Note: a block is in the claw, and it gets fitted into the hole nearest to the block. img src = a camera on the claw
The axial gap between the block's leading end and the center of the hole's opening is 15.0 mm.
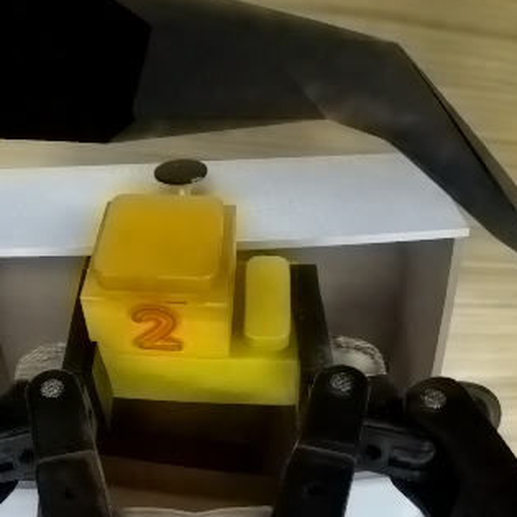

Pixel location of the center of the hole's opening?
[193, 419]
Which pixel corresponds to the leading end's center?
[203, 352]
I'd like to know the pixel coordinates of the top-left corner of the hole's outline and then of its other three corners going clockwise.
[105, 361], [278, 387], [292, 478], [93, 453]
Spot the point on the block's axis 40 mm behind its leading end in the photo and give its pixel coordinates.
[197, 243]
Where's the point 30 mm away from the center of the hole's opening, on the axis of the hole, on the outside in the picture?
[219, 334]
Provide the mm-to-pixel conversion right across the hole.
3.8
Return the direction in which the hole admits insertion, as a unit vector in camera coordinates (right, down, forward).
[-0.23, 0.89, 0.39]
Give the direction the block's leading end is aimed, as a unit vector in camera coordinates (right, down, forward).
[0.02, 0.80, 0.59]
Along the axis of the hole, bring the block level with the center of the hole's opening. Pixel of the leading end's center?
[192, 392]
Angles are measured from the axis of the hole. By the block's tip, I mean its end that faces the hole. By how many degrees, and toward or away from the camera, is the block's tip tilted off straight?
15 degrees, away from the camera.
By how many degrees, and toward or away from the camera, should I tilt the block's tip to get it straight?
15 degrees, toward the camera.
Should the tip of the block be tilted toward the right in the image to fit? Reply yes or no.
no
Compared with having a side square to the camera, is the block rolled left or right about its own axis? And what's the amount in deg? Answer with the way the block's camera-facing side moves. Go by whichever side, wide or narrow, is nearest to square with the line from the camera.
Left, 7 degrees
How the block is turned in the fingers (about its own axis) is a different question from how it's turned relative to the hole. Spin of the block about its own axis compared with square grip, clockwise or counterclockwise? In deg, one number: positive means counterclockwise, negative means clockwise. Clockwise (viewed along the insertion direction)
-4
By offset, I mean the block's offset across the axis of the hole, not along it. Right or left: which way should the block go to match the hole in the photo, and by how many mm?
Right, 2.5 mm
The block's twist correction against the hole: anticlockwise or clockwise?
The twist correction is anticlockwise.
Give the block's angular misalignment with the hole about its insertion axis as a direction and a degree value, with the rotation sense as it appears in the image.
clockwise 4 deg
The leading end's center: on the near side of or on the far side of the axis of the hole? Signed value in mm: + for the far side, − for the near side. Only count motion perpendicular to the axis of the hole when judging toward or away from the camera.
9.8
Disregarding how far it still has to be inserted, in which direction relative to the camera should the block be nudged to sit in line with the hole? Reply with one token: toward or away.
toward
